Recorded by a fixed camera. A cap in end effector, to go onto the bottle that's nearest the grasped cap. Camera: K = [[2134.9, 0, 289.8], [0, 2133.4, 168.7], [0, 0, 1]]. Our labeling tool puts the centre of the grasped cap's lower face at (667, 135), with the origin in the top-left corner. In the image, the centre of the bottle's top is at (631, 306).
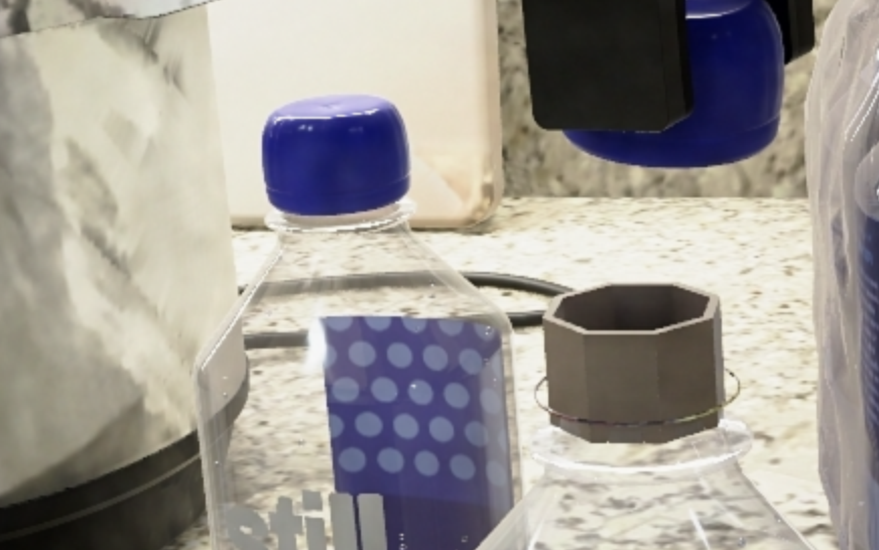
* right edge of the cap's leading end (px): (777, 137)
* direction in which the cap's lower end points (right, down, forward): [0.03, 0.94, 0.33]
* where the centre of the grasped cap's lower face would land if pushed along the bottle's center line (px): (677, 300)
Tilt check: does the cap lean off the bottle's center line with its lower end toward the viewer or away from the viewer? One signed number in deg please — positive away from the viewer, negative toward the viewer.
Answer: 5
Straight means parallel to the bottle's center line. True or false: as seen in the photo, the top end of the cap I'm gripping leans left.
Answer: False
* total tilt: 7°
